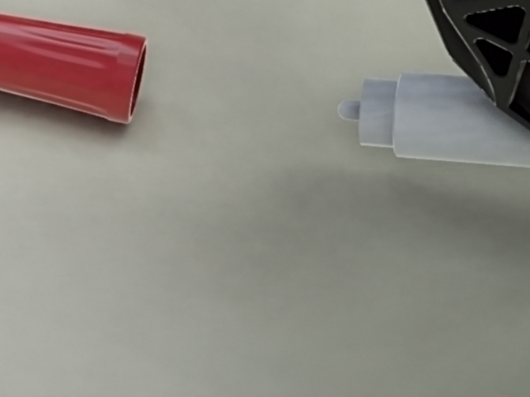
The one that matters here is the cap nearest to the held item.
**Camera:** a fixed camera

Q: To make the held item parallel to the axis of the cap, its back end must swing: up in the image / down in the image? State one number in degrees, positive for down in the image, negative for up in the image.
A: 7
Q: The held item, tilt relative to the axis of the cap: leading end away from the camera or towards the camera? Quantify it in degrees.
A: 6° away
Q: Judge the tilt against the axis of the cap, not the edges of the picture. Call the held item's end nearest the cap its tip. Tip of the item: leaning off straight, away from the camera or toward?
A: Away
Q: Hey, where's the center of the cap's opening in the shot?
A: (138, 80)
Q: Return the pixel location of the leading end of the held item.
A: (338, 109)
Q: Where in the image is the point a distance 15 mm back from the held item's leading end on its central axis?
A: (425, 116)
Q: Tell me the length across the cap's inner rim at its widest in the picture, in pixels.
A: 74
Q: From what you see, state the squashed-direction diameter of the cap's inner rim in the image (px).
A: 6
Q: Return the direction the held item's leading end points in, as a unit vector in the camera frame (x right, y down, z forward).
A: [-0.97, -0.07, 0.22]
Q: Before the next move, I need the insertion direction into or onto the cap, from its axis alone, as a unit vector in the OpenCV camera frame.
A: [-0.97, -0.20, 0.11]
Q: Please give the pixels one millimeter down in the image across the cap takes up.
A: 5.8
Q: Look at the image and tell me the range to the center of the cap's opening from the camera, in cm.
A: 67.2 cm
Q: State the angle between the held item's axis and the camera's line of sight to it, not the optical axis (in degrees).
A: 82
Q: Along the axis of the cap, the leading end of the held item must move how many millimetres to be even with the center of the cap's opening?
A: 34.8 mm
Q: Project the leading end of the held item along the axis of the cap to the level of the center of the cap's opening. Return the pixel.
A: (139, 67)
